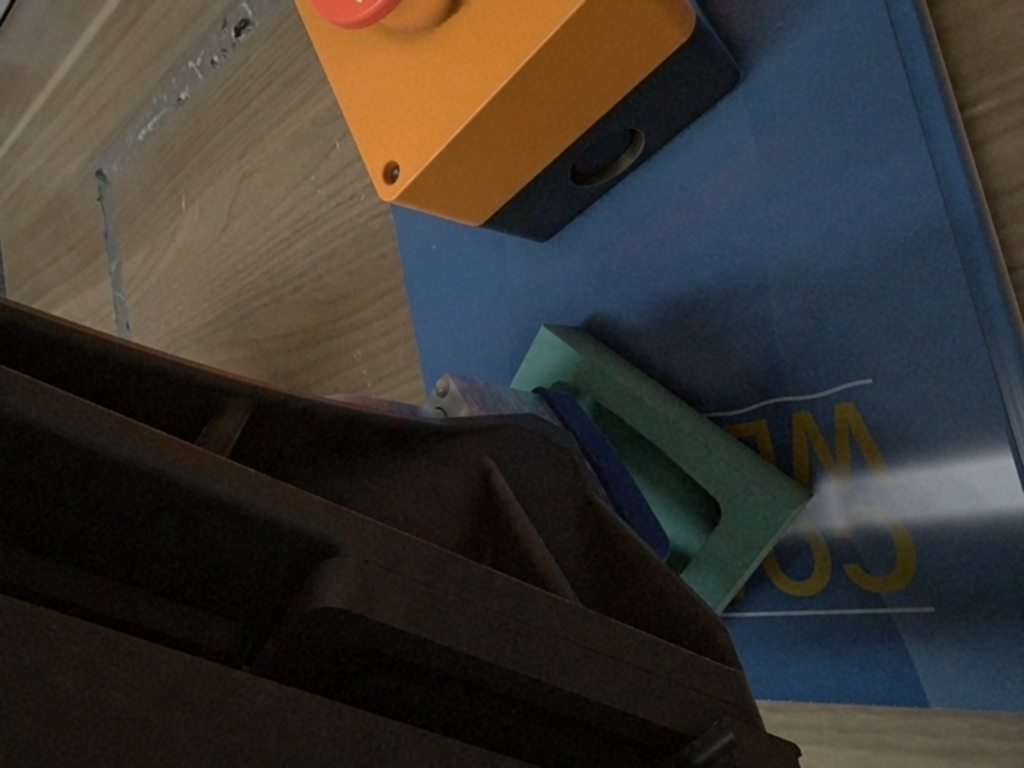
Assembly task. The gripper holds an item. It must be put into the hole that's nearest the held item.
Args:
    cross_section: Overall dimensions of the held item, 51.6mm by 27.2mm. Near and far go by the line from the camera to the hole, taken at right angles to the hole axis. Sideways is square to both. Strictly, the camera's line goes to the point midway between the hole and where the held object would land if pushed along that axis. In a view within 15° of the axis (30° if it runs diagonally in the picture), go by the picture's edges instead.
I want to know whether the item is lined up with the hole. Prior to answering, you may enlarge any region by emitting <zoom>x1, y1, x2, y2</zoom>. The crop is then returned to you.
<zoom>420, 270, 780, 630</zoom>
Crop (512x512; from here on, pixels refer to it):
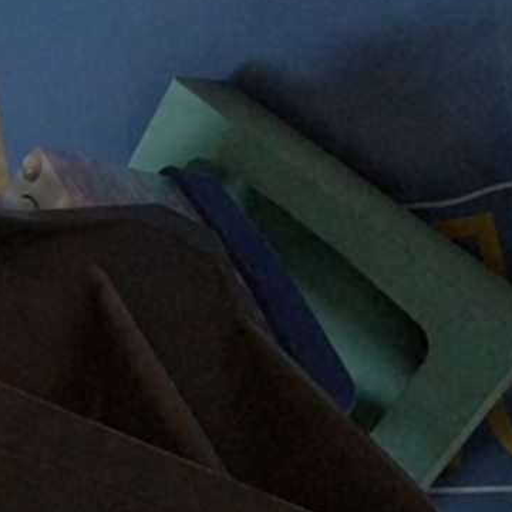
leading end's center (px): (241,319)
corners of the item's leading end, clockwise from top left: (218,163), (376,392), (268,500), (140,265)
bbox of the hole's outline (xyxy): [126, 141, 444, 470]
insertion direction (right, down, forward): [0.60, -0.03, 0.80]
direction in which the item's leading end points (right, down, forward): [0.76, 0.18, 0.62]
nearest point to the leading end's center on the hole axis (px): (238,307)
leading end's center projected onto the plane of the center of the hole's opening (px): (270,310)
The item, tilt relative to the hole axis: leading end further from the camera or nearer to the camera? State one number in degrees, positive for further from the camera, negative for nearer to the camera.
-9
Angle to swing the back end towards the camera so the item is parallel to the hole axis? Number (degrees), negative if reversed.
9
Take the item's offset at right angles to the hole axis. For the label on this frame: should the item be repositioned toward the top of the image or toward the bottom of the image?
Top
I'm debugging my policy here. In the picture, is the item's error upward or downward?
Downward
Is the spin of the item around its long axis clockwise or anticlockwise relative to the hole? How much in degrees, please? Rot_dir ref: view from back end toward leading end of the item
clockwise, 8°
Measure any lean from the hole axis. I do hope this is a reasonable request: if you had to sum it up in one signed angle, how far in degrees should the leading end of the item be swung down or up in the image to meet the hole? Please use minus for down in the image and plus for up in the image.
+16°
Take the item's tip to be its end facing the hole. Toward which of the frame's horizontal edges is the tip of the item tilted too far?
Toward the bottom edge
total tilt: 18°
